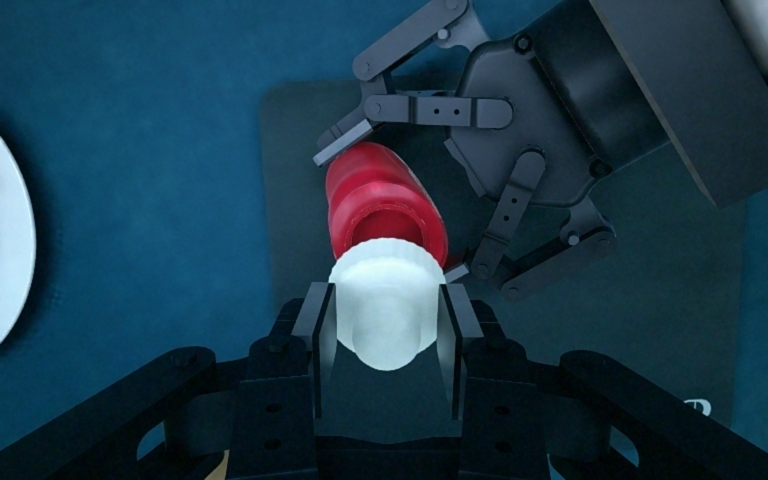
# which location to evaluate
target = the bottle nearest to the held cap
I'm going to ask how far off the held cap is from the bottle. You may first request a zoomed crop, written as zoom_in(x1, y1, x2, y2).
zoom_in(260, 150, 500, 390)
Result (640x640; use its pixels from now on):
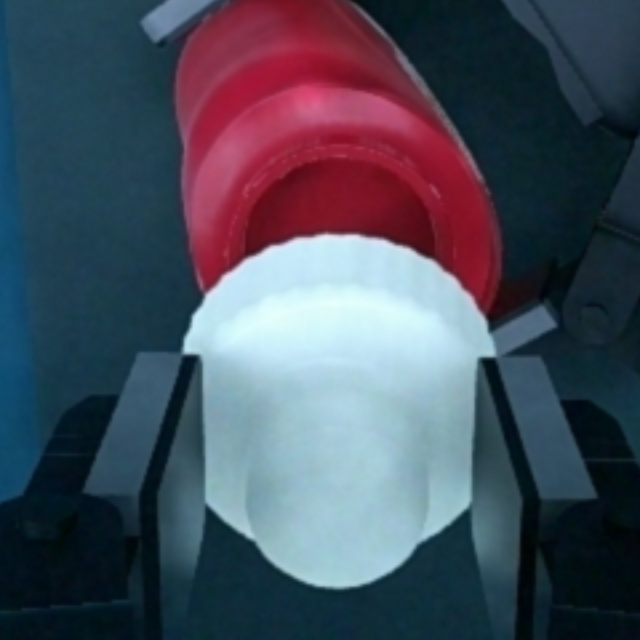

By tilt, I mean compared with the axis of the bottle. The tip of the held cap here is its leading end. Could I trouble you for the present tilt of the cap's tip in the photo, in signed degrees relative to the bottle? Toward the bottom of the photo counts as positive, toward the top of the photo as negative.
-17.0°

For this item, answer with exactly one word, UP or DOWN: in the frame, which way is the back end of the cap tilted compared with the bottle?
DOWN

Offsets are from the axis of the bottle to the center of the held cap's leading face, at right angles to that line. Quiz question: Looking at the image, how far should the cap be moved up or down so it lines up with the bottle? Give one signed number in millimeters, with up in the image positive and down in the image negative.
+12.3 mm

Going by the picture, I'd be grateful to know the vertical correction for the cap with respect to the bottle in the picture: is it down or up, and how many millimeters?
Up, 12.3 mm

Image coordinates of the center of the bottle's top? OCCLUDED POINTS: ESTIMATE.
[340, 257]

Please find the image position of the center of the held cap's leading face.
[338, 373]

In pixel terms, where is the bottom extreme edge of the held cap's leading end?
[338, 502]

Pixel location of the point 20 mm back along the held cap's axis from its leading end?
[337, 469]

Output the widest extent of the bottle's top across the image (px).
232

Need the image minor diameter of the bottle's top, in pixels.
226

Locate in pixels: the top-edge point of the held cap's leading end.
[338, 232]

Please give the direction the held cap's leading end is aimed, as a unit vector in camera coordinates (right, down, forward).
[0.01, -0.44, 0.90]

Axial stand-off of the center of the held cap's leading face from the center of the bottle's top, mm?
Hard to tell from nearly end-on: roughly 8 to 27 mm. A side view would help.

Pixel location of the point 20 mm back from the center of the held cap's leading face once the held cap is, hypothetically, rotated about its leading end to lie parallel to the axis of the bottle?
[338, 420]

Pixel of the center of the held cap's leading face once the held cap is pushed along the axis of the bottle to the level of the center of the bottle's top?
[338, 350]

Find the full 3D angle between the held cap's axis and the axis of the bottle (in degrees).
17.0
